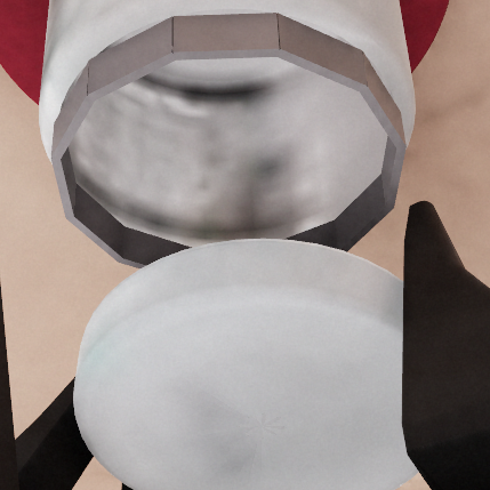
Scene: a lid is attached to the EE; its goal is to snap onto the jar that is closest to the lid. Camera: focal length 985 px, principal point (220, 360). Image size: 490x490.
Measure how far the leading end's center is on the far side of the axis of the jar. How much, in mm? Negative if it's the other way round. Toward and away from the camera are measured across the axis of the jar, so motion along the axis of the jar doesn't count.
26.1
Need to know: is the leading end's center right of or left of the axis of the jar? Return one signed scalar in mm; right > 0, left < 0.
4.0
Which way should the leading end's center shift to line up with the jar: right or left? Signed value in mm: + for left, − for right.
4.0
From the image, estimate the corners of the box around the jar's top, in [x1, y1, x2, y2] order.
[51, 47, 403, 284]
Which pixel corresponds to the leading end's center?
(261, 374)
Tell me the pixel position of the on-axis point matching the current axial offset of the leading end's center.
(232, 285)
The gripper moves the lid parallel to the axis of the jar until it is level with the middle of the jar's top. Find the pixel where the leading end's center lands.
(257, 280)
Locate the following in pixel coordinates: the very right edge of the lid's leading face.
(445, 372)
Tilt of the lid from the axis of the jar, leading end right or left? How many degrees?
Right, 2.6°
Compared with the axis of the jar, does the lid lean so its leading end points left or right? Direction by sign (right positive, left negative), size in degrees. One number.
2.6
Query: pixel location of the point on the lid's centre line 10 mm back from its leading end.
(261, 421)
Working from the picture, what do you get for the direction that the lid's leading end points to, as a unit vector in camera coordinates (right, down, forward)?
[0.03, -0.76, 0.65]
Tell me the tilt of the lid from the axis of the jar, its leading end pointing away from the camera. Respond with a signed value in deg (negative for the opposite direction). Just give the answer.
10.2
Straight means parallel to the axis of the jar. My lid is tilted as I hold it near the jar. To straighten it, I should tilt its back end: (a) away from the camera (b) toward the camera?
a
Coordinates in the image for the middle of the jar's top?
(228, 183)
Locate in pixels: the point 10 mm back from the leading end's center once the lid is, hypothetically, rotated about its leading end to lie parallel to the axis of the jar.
(264, 427)
